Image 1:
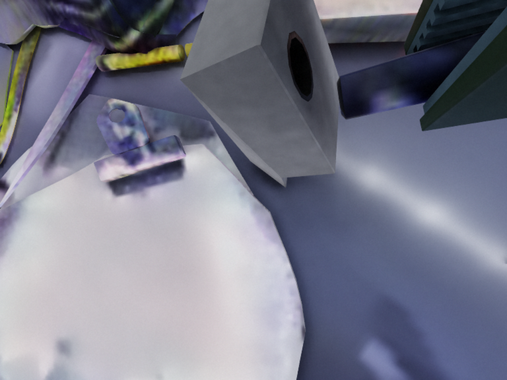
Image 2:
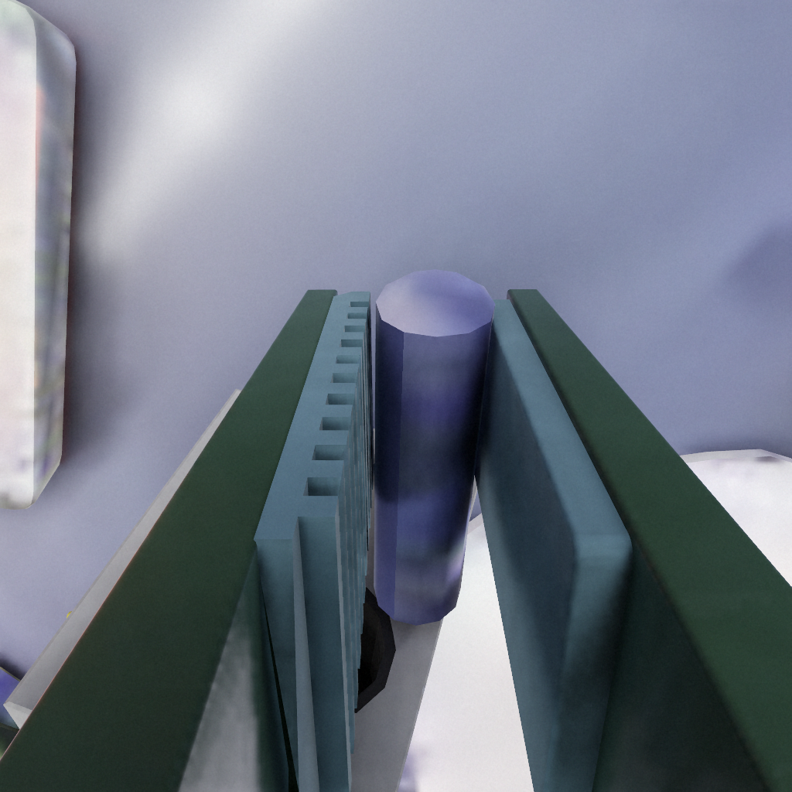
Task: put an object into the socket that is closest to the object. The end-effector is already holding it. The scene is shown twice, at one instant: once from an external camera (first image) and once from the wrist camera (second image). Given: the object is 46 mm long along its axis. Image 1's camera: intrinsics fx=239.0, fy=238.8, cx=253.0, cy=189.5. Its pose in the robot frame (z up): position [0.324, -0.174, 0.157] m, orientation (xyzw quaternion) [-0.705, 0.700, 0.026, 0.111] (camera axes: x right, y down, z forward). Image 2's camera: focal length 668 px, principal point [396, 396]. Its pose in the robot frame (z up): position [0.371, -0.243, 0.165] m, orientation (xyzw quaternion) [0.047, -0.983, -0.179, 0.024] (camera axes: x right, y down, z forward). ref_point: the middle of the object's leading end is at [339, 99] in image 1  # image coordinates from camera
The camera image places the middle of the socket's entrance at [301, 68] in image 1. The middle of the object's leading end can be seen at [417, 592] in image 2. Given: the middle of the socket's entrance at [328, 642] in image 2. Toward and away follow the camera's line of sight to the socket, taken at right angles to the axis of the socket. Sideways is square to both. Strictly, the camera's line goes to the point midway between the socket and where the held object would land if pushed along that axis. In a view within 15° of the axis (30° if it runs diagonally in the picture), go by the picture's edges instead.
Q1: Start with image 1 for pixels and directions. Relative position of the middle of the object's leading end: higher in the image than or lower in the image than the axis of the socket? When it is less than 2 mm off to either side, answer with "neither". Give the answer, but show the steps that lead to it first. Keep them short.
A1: Leading end at [339, 99], socket at [301, 68]
Gap along the axis ≈ 10.5 mm
Pushed straight in, it lands at [305, 107]
Its miss has a component of 38.9 px toward the bottom of the picture
Scale that way ≈ 3.34 px/mm
Offset = 38.9 / 3.34 = 11.6 mm
Final answer: Lower
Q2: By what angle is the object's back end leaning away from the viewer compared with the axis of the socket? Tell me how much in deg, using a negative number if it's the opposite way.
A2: 10
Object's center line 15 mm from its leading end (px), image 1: [397, 84]
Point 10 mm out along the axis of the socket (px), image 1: [334, 57]
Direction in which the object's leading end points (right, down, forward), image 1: [-0.91, 0.12, 0.40]
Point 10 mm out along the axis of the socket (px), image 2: [331, 607]
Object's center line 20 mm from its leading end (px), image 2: [422, 484]
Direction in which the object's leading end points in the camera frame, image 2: [-0.02, 0.83, 0.56]
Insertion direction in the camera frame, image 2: [-0.11, 0.73, 0.67]
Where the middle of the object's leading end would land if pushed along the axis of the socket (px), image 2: [408, 628]
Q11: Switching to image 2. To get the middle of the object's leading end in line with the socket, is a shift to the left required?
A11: Yes
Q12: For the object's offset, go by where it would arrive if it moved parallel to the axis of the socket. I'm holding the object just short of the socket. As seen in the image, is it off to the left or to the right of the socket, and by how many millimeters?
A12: To the right, 11.4 mm
